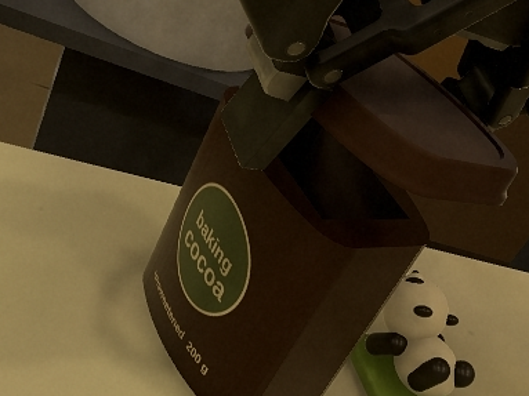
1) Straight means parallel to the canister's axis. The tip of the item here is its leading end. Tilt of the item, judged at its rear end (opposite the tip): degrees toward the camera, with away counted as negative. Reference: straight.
-6°
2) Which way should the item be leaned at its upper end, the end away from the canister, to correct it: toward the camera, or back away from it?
Toward the camera
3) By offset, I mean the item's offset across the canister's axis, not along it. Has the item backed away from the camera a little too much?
No
